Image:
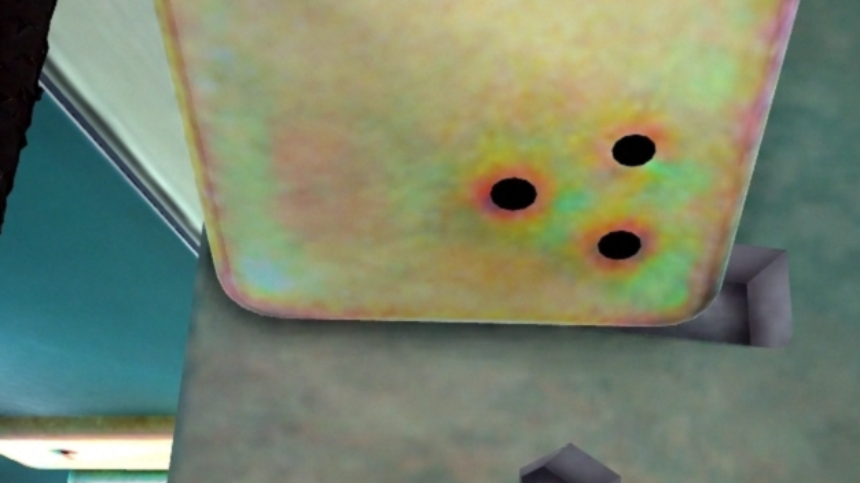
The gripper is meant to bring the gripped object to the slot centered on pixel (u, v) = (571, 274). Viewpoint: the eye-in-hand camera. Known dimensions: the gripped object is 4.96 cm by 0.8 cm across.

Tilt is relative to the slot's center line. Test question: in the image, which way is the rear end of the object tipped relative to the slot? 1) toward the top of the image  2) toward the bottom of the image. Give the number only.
1
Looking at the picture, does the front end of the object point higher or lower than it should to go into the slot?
lower
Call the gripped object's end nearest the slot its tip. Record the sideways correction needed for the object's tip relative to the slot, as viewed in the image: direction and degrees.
Left, 10.7°
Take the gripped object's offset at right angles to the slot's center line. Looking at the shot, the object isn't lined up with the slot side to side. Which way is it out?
Left
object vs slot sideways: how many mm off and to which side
13.0 mm, left
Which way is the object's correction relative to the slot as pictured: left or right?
Right
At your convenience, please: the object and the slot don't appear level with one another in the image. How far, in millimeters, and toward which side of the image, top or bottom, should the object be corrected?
Toward the top, 6.9 mm
